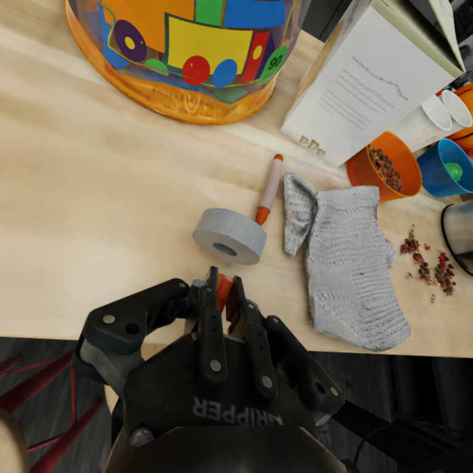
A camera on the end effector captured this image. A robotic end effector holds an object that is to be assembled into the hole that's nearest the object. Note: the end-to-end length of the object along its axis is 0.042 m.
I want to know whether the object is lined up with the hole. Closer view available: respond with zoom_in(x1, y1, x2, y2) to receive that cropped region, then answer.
zoom_in(180, 200, 280, 300)
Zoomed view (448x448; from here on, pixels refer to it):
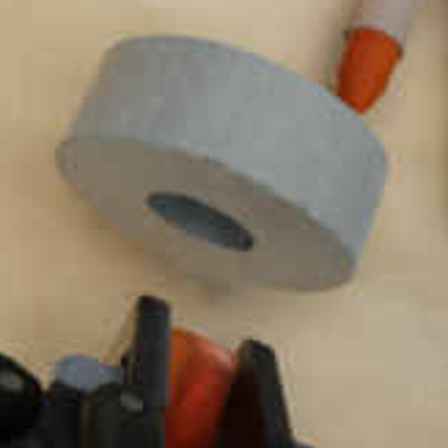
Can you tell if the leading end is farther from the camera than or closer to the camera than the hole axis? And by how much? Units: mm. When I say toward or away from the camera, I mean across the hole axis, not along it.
10 mm farther
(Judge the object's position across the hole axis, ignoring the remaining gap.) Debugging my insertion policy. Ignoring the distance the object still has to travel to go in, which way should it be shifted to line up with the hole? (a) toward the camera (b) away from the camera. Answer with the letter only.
a
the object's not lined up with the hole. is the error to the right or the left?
to the right
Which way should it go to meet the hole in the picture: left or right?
Left
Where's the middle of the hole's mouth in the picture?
(202, 222)
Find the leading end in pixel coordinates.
(198, 345)
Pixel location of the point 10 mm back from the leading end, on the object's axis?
(180, 392)
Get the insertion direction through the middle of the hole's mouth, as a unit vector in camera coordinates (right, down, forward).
[0.35, -0.85, 0.39]
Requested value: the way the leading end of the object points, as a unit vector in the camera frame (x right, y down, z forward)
[0.33, -0.86, 0.39]
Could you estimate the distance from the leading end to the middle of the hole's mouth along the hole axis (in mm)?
21
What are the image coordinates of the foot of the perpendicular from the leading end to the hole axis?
(162, 318)
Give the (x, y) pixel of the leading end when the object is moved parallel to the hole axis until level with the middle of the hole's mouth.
(234, 252)
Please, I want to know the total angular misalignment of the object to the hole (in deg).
1.2
